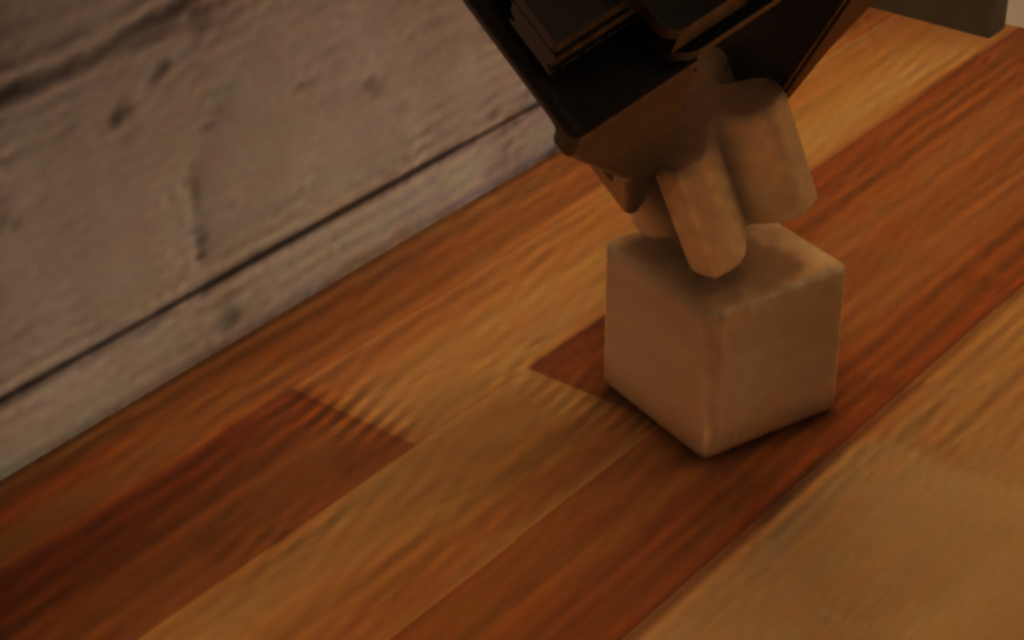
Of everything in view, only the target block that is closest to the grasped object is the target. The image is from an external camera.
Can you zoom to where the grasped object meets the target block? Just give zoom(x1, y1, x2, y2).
zoom(540, 0, 960, 420)
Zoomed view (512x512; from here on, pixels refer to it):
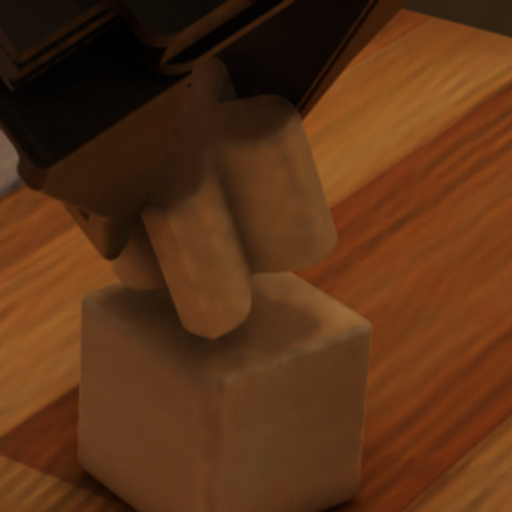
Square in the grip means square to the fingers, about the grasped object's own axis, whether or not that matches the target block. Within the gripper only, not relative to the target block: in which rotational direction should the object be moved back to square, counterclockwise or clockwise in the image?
Clockwise
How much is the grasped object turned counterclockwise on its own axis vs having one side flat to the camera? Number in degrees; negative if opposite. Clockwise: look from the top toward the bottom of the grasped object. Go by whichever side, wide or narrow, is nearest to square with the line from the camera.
27
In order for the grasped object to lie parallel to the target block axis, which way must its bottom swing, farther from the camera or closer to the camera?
Closer
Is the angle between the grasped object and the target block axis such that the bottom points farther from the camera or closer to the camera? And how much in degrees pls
14 deg farther
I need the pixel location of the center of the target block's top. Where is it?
(225, 305)
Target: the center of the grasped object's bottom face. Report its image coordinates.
(226, 259)
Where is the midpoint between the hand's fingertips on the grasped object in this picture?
(163, 172)
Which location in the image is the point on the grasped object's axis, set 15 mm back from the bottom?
(198, 180)
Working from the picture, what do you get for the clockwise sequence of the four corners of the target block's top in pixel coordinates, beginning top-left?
(77, 290), (241, 236), (377, 320), (208, 381)
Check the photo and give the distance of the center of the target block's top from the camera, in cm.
35.7 cm
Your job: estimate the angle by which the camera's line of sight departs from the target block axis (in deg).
61
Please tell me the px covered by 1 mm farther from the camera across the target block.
3.4
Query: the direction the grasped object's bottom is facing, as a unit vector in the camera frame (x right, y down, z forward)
[0.32, 0.69, 0.65]
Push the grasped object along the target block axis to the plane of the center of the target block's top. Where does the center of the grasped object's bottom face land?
(223, 304)
